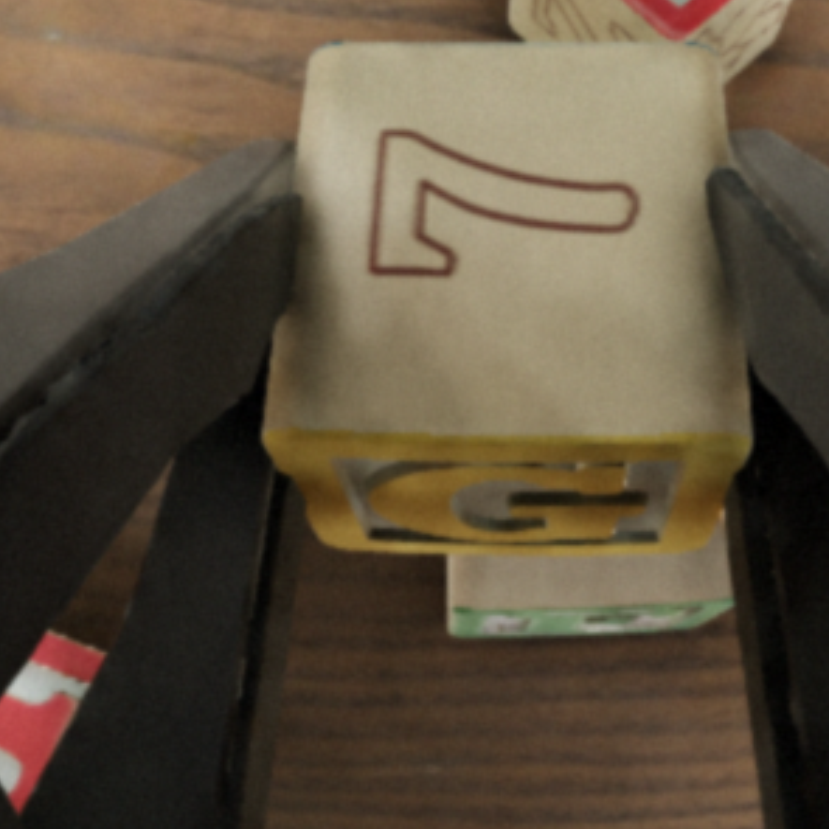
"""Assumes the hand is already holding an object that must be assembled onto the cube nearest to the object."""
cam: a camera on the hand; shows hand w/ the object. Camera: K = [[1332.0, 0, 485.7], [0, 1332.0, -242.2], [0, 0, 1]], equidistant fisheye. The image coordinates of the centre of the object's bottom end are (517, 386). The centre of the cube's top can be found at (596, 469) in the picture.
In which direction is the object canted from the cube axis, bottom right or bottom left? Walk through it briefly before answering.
Bottom at (517, 386)
30 mm back along its center line: (509, 226)
If it were straight, that would be at (544, 259)
The difference has a component of 34.2 px left
At about 15.46 px/mm, that's 34.2 / 15.46 = 2.2 mm
Its rear end leans asin(2.2 / 30) = 4° that way, so its bottom points right
So: Right
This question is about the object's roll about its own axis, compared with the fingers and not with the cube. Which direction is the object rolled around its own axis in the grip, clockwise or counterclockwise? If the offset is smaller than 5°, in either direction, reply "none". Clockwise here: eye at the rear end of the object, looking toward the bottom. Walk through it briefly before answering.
Across its bottom, its midline runs from (341, 382) to (693, 384)
Square in the fingers, that would run from (341, 385) to (693, 380)
So it's rolled about 1° clockwise
So: none
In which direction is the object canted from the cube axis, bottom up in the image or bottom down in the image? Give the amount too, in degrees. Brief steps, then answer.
Bottom at (517, 386)
30 mm back along its center line: (509, 226)
If it were straight, that would be at (544, 259)
The difference has a component of 34.0 px up in the image
At about 14.03 px/mm, that's 34.0 / 14.03 = 2.4 mm
Its rear end leans asin(2.4 / 30) = 5° that way, so its bottom points down in the image
So: 5° down
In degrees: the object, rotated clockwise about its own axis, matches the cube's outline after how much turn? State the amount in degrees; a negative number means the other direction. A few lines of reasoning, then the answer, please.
Across its bottom, its midline runs from (341, 382) to (693, 384)
Matched to the cube, that would run from (341, 388) to (692, 377)
So it's rolled about 2° clockwise
So: -2
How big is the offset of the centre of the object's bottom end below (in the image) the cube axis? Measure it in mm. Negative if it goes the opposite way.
-1.4
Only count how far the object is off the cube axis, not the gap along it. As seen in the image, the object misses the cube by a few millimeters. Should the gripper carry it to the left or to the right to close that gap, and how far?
To the right, 9.7 mm
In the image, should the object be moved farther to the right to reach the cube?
Yes
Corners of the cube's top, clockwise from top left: (455, 337), (721, 330), (745, 600), (456, 612)
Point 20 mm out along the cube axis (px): (621, 422)
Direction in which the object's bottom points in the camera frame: [0.04, 0.74, 0.67]
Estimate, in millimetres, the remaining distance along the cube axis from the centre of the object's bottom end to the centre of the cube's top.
Hard to tell when looking along the axis: about 14 to 30 mm. A side view would settle it.
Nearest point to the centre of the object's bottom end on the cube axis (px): (633, 400)
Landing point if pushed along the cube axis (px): (501, 457)
